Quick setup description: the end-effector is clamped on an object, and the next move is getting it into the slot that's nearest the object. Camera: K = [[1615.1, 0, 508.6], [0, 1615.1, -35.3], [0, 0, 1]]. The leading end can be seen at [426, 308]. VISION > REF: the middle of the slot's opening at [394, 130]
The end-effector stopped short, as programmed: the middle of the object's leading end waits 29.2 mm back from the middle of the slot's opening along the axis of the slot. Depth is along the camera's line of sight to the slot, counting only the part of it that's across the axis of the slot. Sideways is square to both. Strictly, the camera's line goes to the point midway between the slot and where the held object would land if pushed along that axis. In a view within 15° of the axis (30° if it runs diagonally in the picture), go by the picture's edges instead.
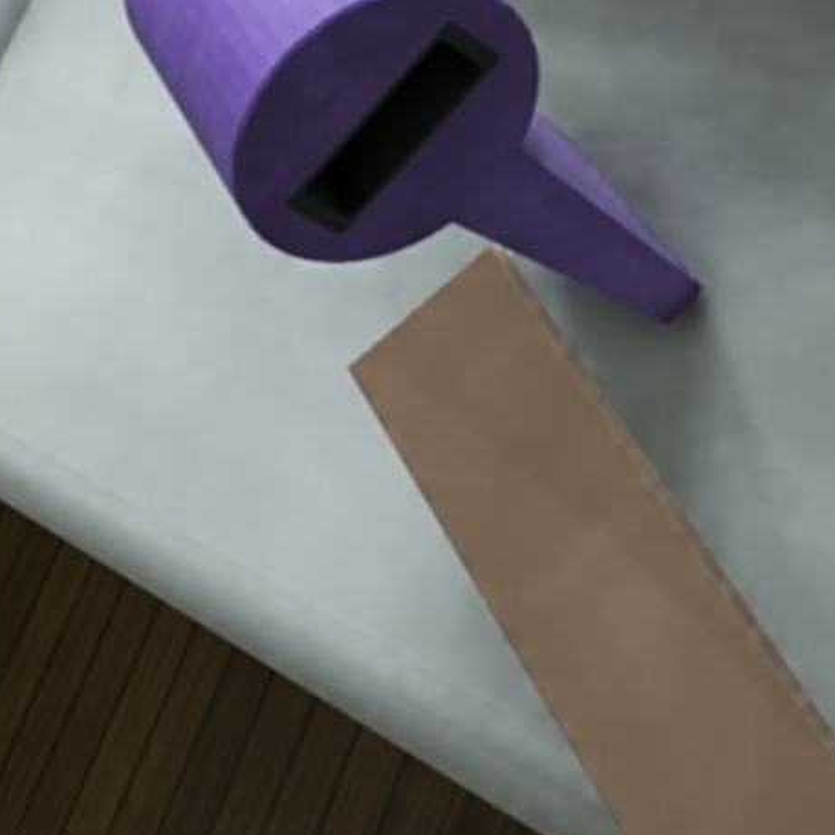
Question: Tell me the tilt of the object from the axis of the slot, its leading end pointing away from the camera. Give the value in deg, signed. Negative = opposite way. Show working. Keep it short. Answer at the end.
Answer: If it were straight, the object would be seen about 52° from end-on
It's seen about 68° from end-on
Its back end leans 68 - 52 = 16° further from the camera, so its leading end points nearer to the camera
So: -16
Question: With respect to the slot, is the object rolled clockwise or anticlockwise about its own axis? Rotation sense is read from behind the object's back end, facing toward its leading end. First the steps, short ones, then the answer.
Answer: Across its leading end, its midline runs from [355, 369] to [498, 247]
Matched to the slot, that would run from [357, 369] to [497, 247]
So it's rolled about 2° clockwise
So: Clockwise
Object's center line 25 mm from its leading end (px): [544, 495]
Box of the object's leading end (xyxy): [345, 243, 507, 371]
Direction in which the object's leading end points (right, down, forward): [-0.53, -0.69, 0.50]
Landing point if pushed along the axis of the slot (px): [323, 159]
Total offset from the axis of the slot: 10.0 mm
